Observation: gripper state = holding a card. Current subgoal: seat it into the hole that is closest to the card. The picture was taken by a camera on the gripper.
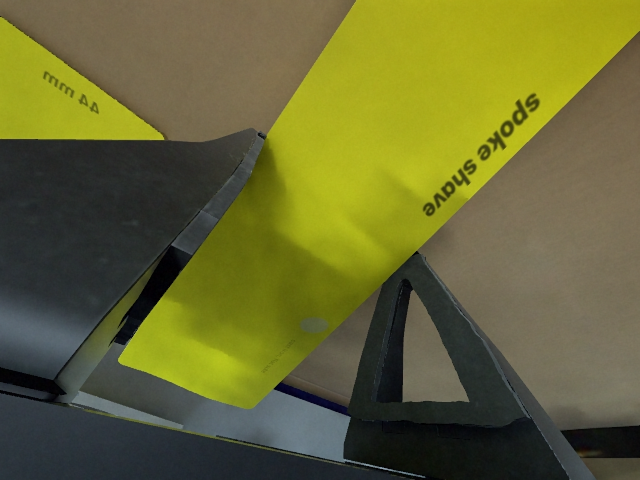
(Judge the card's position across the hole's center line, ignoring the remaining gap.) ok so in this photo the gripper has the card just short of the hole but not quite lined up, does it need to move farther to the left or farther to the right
farther to the left
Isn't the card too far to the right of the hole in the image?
Yes
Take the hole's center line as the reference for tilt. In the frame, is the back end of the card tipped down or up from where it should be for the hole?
up
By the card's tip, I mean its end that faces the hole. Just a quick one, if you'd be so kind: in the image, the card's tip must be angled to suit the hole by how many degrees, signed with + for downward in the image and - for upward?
-21°
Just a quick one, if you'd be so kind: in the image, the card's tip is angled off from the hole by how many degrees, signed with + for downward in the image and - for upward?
+21°
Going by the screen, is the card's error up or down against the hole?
The error is down on the screen.
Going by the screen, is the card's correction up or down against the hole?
The correction is up on the screen.
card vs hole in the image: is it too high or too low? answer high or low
low
